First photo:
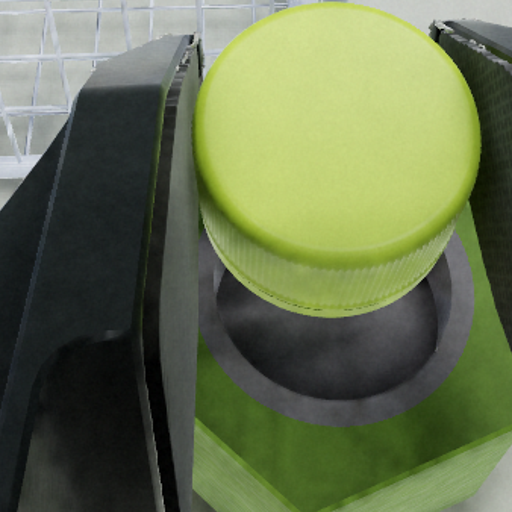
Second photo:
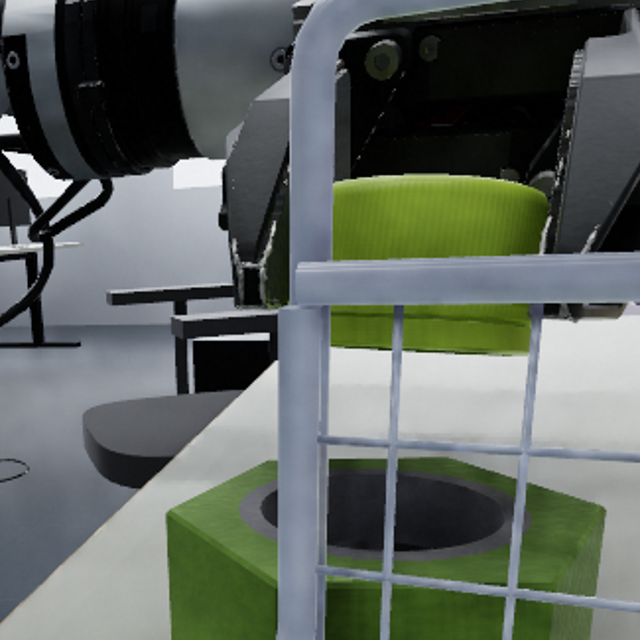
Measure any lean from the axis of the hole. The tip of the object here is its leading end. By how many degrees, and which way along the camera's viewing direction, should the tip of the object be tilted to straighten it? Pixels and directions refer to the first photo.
10° toward the camera
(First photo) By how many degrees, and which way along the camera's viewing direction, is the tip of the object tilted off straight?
10° away from the camera
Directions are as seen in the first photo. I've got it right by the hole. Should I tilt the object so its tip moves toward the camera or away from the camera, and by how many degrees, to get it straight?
Tip toward the camera, 10°
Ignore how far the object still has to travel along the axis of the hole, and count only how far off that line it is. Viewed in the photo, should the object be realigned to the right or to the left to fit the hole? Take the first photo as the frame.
Right
